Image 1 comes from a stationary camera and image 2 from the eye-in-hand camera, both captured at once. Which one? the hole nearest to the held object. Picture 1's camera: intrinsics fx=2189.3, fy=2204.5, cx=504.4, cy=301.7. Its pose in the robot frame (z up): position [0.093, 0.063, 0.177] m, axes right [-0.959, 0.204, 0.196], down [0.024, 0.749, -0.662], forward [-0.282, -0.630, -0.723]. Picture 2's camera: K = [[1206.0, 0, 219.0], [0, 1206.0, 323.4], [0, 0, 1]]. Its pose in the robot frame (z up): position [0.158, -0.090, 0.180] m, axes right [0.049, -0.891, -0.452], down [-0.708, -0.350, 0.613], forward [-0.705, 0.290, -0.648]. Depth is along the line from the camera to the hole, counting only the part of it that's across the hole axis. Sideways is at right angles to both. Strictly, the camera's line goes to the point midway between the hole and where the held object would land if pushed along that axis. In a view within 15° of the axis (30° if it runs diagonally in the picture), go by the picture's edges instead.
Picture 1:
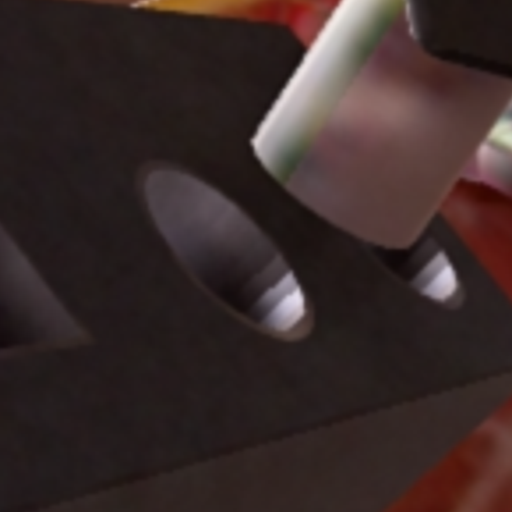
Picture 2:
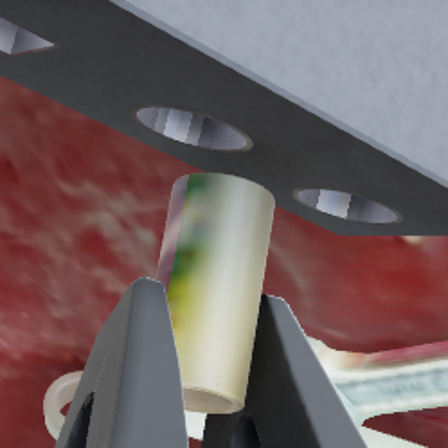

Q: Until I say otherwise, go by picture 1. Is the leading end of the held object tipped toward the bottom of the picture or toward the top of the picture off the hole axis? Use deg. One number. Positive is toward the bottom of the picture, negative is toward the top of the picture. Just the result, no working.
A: 11
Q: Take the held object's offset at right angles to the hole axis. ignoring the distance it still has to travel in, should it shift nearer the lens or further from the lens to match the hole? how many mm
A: nearer the lens, 7.2 mm
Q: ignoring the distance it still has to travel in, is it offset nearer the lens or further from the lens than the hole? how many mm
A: further from the lens, 7.2 mm
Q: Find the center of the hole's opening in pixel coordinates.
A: (226, 248)
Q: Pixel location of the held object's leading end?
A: (333, 190)
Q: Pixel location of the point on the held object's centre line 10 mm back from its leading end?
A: (412, 73)
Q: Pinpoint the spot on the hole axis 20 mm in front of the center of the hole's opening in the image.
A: (434, 43)
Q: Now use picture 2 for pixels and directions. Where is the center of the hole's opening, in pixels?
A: (191, 129)
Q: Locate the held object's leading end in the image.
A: (223, 194)
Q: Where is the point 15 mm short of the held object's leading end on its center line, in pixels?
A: (205, 305)
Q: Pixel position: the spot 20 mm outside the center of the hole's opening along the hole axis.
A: (149, 284)
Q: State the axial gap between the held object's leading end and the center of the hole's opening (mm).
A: 5.8
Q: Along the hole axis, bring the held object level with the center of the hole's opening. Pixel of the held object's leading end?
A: (235, 151)
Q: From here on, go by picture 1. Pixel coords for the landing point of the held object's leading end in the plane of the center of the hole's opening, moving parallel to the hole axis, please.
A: (277, 245)
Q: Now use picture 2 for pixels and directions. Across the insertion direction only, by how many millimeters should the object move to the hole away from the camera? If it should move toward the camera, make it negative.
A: -4.6 mm
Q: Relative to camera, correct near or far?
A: Near
